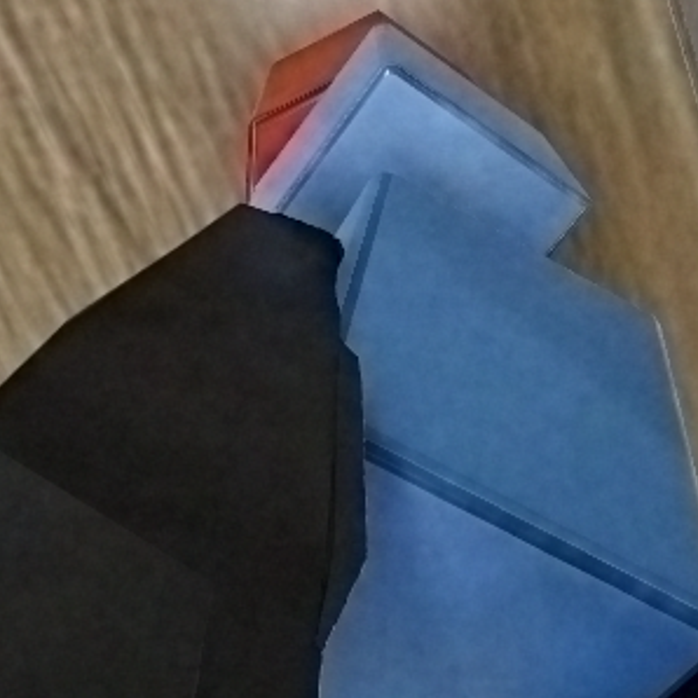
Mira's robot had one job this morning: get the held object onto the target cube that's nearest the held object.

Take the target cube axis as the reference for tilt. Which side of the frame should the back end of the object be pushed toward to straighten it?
Right
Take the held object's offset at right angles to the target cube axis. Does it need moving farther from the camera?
No.
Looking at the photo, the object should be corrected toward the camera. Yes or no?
Yes
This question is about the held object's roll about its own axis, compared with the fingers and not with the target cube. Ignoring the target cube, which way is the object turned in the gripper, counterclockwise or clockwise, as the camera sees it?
It's turned counterclockwise in the gripper.
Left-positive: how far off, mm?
-0.7 mm
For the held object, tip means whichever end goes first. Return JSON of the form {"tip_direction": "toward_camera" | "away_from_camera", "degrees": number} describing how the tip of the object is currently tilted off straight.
{"tip_direction": "toward_camera", "degrees": 7.2}
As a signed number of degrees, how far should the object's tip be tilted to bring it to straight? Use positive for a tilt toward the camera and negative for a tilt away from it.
-7.2°
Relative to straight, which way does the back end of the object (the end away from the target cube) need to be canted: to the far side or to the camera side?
Camera side
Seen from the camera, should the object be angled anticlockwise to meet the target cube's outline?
No
